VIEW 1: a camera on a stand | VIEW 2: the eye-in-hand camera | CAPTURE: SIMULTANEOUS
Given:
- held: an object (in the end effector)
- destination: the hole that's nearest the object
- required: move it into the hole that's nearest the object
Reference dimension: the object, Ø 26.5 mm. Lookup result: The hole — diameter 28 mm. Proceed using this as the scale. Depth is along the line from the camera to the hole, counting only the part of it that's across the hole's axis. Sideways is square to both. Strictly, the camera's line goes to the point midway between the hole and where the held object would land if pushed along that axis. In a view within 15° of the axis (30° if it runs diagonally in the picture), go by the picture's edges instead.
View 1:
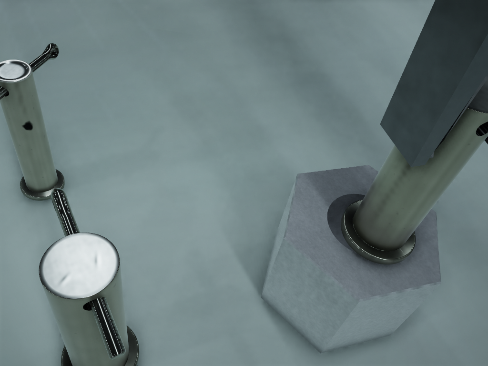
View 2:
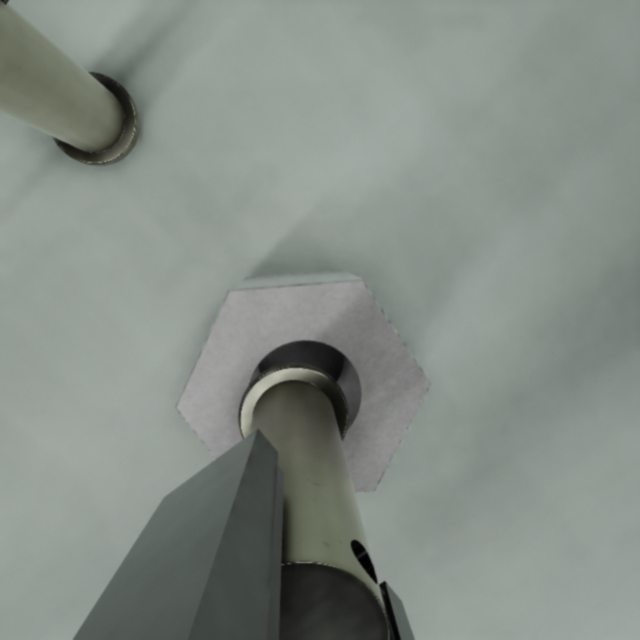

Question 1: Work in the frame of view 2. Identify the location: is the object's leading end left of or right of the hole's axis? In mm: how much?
3 mm left
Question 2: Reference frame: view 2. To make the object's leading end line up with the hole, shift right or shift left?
Right
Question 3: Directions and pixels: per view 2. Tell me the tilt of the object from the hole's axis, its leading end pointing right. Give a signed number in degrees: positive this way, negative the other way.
0.3
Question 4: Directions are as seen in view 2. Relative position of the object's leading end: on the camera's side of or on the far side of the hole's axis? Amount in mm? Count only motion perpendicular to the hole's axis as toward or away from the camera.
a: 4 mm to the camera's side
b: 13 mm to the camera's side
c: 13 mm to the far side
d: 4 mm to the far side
d
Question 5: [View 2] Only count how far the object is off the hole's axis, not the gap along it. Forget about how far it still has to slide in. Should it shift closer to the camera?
Yes
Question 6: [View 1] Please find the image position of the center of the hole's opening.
(364, 223)
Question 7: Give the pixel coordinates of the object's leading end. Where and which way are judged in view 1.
(376, 232)
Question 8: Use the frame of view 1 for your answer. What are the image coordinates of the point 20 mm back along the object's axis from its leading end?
(399, 198)
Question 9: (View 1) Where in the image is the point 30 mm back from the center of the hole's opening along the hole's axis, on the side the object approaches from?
(398, 167)
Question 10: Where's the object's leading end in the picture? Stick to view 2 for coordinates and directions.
(293, 414)
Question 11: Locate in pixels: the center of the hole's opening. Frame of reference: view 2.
(305, 396)
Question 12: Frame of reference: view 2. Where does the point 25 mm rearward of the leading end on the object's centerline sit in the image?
(294, 463)
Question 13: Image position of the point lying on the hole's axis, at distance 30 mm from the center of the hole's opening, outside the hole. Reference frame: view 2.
(311, 450)
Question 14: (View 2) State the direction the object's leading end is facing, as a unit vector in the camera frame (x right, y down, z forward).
[-0.06, -0.17, 0.98]
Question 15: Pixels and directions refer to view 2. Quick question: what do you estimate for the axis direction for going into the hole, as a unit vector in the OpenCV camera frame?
[-0.07, -0.16, 0.98]
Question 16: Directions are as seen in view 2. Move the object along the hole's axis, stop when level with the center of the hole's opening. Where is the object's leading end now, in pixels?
(293, 413)
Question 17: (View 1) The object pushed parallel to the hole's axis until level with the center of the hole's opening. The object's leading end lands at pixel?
(375, 233)
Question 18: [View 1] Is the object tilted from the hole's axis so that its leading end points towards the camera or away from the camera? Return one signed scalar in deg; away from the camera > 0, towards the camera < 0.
0.1
